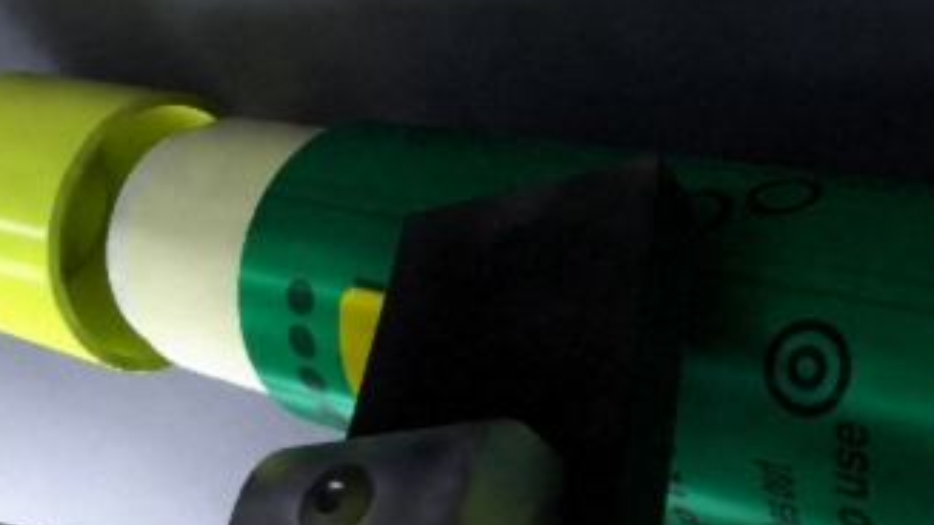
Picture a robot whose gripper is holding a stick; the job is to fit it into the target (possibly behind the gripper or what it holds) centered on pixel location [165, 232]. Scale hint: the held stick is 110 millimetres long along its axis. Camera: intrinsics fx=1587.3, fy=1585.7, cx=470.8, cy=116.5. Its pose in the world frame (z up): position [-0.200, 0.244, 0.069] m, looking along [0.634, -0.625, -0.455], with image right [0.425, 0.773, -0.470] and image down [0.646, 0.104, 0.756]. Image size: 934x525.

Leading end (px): [201, 238]
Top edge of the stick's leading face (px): [228, 127]
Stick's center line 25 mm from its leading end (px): [359, 272]
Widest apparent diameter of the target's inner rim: 257 px
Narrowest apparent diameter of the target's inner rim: 194 px
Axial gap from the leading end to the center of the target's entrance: 4 mm
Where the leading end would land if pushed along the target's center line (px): [177, 233]
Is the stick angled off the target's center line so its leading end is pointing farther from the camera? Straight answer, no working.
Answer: Yes
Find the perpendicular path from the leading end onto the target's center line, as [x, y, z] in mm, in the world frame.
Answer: [-1.4, 0.0, 1.0]
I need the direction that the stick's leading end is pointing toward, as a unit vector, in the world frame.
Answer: [0.07, -1.00, -0.03]
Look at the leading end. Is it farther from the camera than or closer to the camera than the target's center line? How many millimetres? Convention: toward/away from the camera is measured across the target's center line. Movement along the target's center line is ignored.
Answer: 2 mm farther
